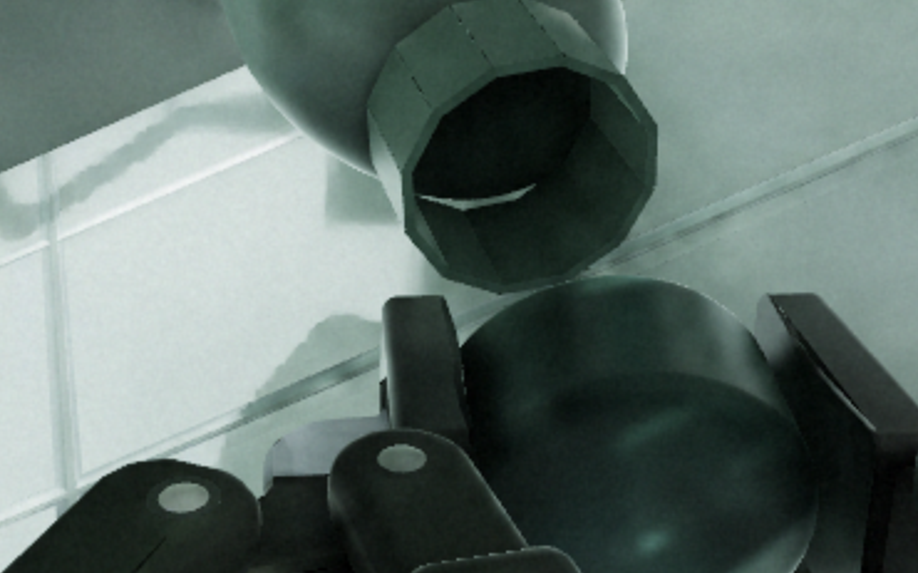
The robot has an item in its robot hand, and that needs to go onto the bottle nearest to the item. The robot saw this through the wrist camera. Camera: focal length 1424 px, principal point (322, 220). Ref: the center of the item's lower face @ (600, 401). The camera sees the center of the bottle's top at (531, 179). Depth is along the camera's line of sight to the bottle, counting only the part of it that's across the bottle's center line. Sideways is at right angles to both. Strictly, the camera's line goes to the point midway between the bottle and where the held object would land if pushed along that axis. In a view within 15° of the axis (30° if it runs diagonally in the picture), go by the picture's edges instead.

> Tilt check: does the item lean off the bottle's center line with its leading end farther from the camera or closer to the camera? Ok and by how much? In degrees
8° farther
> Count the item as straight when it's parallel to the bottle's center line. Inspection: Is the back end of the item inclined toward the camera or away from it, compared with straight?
The back end is inclined 8° toward the camera.
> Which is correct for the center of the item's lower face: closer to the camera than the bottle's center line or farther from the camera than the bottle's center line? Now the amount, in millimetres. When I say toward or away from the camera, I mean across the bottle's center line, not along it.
16.5 mm farther
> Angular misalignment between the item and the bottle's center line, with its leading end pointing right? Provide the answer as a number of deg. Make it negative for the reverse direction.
8
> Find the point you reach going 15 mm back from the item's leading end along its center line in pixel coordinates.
(626, 482)
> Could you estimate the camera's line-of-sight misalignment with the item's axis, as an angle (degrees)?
36
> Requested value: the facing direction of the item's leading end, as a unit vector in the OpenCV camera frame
[-0.01, -0.46, 0.89]
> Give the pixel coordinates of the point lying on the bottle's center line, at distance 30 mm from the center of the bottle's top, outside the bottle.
(623, 316)
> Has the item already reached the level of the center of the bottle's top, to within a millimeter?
no
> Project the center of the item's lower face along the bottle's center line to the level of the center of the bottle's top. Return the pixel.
(540, 299)
